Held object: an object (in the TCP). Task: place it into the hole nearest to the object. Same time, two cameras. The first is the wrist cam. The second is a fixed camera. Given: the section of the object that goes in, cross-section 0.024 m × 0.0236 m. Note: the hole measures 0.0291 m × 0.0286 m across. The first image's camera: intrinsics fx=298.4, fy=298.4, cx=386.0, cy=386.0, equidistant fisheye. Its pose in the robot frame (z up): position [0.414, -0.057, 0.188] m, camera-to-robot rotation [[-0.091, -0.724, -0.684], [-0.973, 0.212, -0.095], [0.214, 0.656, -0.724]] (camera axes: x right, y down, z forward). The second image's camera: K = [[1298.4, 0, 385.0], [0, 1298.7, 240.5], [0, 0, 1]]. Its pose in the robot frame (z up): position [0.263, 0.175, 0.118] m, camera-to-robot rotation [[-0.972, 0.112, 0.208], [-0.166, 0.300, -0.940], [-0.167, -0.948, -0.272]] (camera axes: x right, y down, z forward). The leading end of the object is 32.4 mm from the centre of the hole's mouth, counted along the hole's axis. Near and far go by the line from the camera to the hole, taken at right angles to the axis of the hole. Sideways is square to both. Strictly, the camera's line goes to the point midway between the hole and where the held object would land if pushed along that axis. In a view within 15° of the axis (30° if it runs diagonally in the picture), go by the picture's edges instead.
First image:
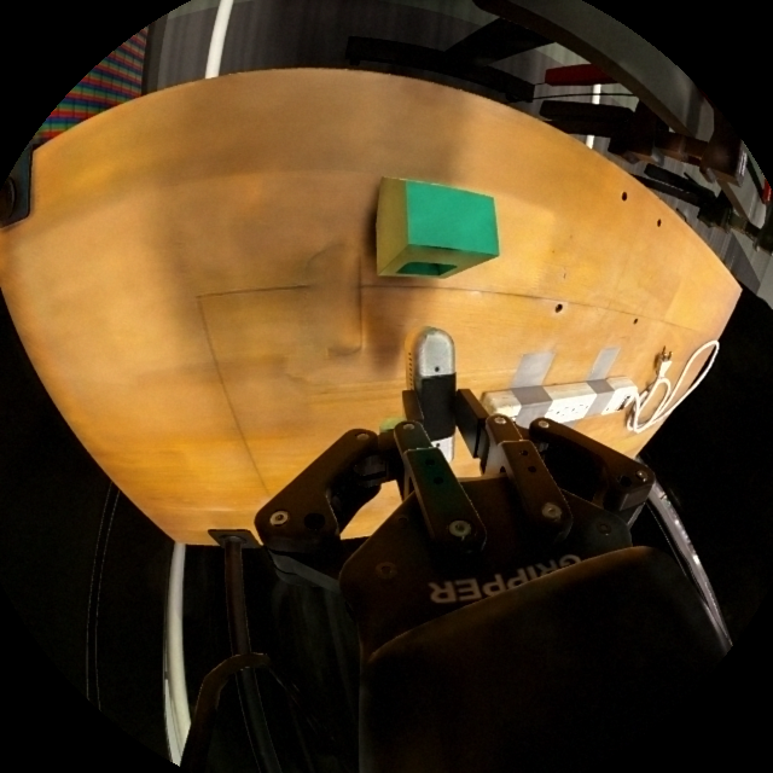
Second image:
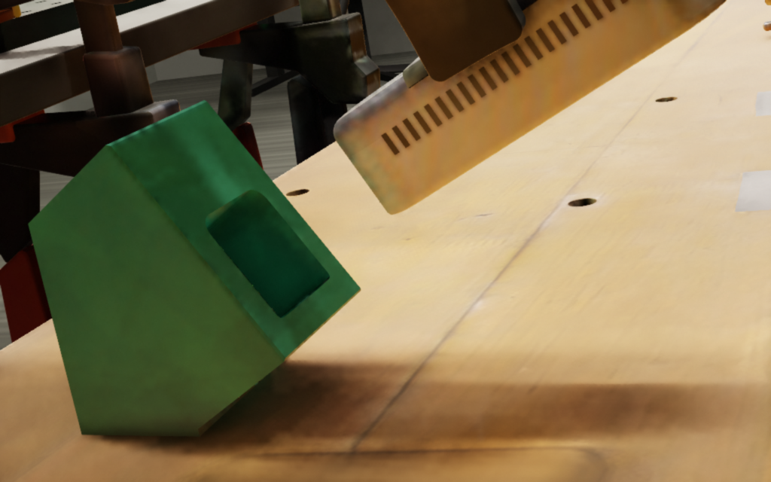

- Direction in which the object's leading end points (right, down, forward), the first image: [-0.07, -0.96, -0.28]
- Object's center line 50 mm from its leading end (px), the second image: [546, 46]
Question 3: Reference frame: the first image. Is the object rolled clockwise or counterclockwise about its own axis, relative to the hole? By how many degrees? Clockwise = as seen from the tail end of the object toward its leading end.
Counterclockwise, 4.8°
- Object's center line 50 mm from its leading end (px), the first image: [431, 412]
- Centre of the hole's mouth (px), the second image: [268, 250]
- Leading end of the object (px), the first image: [428, 326]
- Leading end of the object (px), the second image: [362, 169]
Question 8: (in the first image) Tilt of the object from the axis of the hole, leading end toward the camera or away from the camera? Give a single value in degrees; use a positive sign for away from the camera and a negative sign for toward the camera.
-7.3
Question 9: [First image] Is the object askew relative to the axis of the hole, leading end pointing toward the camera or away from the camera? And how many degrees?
Toward, 7.3°
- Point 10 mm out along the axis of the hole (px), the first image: [426, 286]
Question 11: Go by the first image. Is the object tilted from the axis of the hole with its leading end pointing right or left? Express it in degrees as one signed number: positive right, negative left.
-1.6
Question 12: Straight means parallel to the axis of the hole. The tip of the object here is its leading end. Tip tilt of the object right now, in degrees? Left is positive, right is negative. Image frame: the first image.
+1.6°
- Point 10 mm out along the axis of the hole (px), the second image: [295, 226]
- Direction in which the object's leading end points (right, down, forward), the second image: [-0.77, 0.49, 0.41]
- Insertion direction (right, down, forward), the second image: [-0.68, 0.55, 0.48]
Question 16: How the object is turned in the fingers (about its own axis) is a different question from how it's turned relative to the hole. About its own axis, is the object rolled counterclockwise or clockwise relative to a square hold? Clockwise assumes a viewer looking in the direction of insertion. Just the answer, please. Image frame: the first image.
Clockwise
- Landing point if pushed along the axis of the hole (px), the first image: [426, 269]
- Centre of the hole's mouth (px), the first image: [425, 269]
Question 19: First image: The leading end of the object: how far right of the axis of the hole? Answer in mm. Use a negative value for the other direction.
1
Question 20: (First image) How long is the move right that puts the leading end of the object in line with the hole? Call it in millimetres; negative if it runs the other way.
-1
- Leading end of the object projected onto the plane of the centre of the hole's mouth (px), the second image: [269, 249]
